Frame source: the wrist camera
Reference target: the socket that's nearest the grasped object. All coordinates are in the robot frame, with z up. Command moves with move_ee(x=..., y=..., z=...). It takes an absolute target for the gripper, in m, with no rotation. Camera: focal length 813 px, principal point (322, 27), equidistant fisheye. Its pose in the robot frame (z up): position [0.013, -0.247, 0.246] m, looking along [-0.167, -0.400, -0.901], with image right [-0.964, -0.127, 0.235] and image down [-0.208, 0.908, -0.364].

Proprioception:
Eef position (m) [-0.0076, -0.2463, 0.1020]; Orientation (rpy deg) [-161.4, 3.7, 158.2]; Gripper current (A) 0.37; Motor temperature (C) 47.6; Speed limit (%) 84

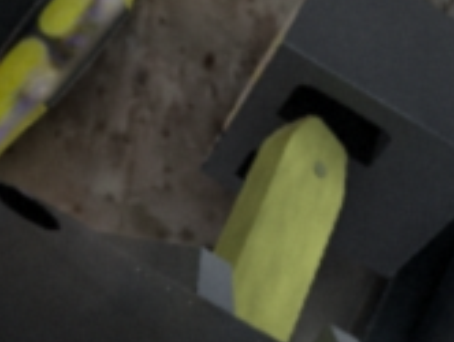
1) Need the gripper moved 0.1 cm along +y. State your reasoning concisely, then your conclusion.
Now at [-0.0076, -0.2463, 0.1020]
Move by [0.0000, 0.0010, 0.0000]
x: -0.0076 + 0.0000 = -0.0076
y: -0.2463 + 0.0010 = -0.2453
z: 0.1020 + 0.0000 = 0.1020
Answer: move_ee(x=-0.0076, y=-0.2453, z=0.1020)
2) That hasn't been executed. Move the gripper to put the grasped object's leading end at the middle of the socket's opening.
move_ee(x=-0.0108, y=-0.2492, z=0.1029)
